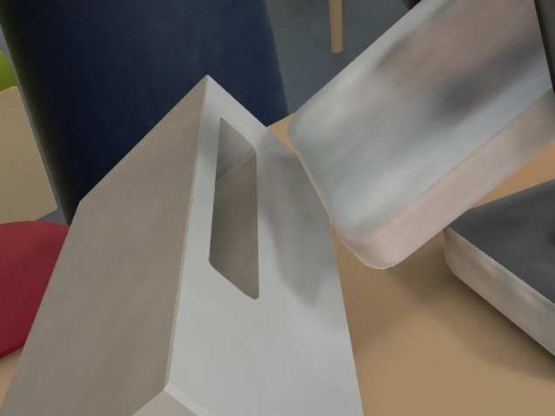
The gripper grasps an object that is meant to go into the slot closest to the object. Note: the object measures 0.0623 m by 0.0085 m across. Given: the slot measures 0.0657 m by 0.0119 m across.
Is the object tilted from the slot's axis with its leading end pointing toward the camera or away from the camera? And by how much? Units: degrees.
Toward, 8°

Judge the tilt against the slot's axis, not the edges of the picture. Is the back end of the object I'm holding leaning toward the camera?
No.

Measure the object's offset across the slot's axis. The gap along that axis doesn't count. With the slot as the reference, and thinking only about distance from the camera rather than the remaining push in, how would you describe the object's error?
Further from the camera than the target

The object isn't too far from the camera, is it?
Yes, it is.

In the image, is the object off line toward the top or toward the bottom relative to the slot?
Toward the bottom

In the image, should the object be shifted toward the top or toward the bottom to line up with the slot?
Toward the top

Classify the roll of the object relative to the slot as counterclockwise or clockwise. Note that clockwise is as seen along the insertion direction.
Counterclockwise

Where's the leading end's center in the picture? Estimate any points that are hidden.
(320, 191)

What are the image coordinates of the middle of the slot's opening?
(236, 195)

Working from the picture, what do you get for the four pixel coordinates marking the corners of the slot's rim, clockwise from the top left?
(220, 116), (256, 148), (259, 306), (208, 264)

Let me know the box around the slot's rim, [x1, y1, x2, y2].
[208, 116, 259, 306]

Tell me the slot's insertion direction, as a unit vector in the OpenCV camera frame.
[-0.66, 0.64, 0.39]

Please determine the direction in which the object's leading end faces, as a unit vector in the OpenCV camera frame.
[-0.72, 0.65, 0.25]

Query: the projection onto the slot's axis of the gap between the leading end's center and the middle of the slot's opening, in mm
12 mm

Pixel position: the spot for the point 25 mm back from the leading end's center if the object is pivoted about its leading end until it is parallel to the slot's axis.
(418, 107)

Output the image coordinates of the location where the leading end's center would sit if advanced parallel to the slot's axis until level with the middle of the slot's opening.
(276, 229)

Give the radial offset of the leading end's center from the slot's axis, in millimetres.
11 mm
